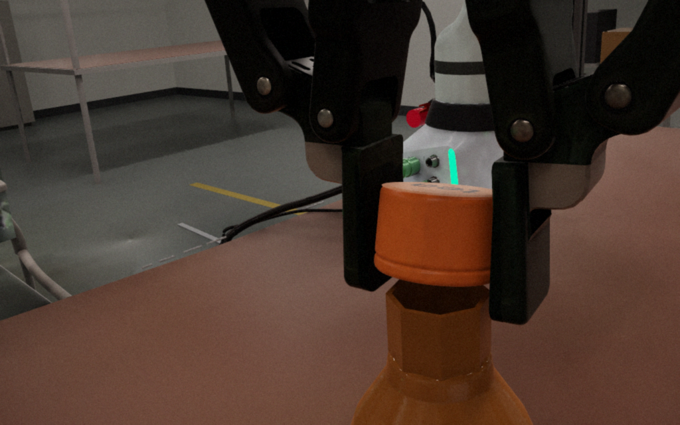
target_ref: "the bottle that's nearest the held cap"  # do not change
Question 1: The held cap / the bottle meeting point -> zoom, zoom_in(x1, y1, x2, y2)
zoom_in(330, 150, 530, 350)
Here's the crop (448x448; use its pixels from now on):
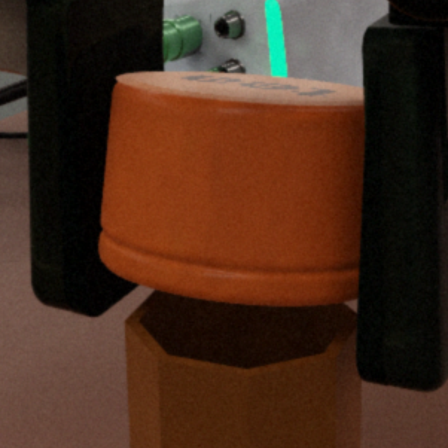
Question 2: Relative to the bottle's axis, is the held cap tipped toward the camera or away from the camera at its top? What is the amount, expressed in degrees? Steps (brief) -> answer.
If it were straight, the held cap would be seen about 66° from end-on
It's seen about 77° from end-on
Its top leans 77 - 66 = 11° away from the camera, so its leading end points toward the camera
So: Away, 11°
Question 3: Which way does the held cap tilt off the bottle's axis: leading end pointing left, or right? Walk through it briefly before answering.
Leading end at (237, 271)
20 mm back along its center line: (252, 93)
If it were straight, that would be at (234, 100)
The difference has a component of 18.1 px right
At about 9.38 px/mm, that's 18.1 / 9.38 = 1.9 mm
Its top leans asin(1.9 / 20) = 5° that way, so its leading end points left
So: Left
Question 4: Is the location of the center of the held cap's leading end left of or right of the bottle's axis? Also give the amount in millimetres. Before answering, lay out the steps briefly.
Leading end at (237, 271), bottle at (241, 319)
Gap along the axis ≈ 4.5 mm
Pushed straight on, it lands at (238, 308)
Its miss has a component of 3.3 px left
Scale that way ≈ 9.08 px/mm
Offset = 3.3 / 9.08 = 0.4 mm
So: Left, 0.4 mm
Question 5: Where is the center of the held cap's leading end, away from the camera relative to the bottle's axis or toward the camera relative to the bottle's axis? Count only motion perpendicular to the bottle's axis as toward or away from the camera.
Away
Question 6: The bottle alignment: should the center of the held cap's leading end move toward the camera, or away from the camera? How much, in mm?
Toward, 2.6 mm
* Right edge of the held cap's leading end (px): (381, 284)
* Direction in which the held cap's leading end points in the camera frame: [-0.06, 0.99, 0.15]
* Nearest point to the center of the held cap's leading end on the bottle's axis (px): (241, 281)
